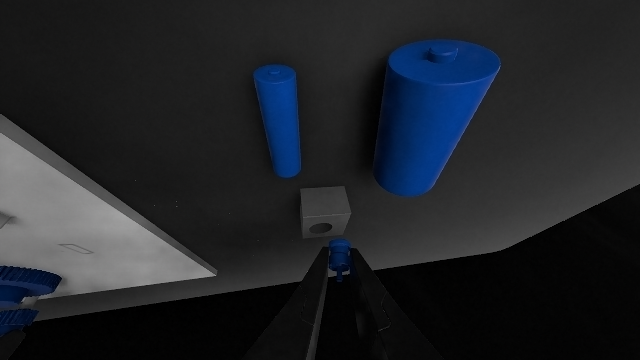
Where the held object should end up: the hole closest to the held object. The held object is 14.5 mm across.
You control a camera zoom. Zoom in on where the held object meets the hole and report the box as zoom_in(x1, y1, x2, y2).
zoom_in(280, 190, 400, 310)
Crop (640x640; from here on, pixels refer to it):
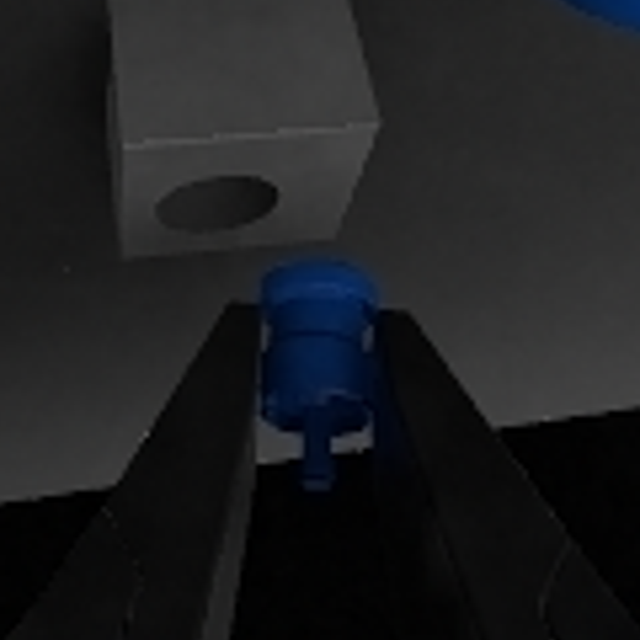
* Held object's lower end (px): x=316, y=288
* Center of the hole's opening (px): x=217, y=205
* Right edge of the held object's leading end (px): x=377, y=288
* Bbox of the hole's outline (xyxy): [155, 175, 279, 232]
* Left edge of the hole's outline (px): x=155, y=216
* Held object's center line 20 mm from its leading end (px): x=316, y=462
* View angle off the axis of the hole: 65.3 deg
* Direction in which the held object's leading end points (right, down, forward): [0.07, -0.70, 0.71]
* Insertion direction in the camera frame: [-0.13, -0.77, 0.62]
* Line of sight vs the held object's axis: 62.7 deg
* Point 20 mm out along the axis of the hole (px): x=240, y=359
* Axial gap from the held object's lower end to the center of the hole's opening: 1.4 cm
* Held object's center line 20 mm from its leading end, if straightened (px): x=352, y=467
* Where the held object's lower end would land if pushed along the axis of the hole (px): x=294, y=179
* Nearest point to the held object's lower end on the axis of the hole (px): x=233, y=313
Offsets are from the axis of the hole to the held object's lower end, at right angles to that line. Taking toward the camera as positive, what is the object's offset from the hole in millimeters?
4 mm
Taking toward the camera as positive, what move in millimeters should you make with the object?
-4 mm
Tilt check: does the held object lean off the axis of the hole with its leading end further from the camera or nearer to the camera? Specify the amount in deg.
Further, 7.6 deg
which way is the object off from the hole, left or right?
right
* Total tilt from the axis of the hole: 13.3 deg
